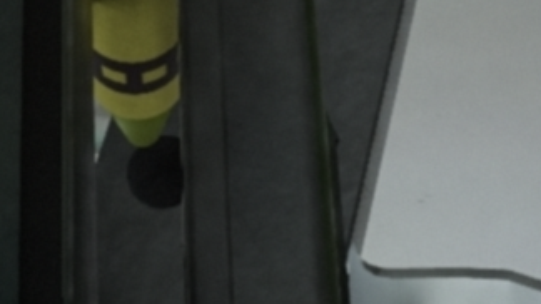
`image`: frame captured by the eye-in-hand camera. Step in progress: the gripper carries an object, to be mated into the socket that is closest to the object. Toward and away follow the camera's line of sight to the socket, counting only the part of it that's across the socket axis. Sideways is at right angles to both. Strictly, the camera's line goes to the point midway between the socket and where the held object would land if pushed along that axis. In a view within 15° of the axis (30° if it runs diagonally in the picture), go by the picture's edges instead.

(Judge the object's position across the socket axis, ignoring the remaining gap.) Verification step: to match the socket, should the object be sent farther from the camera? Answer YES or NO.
YES
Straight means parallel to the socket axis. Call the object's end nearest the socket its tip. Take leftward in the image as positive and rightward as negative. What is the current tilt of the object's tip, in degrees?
5.9°
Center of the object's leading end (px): (143,132)
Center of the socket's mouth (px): (163,171)
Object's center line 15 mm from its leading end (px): (137,65)
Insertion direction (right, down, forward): [0.05, 0.51, 0.86]
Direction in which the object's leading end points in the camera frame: [-0.06, 0.53, 0.85]
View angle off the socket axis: 18.9°
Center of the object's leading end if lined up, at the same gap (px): (134,95)
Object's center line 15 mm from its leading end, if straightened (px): (117,67)
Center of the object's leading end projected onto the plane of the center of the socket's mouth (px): (172,203)
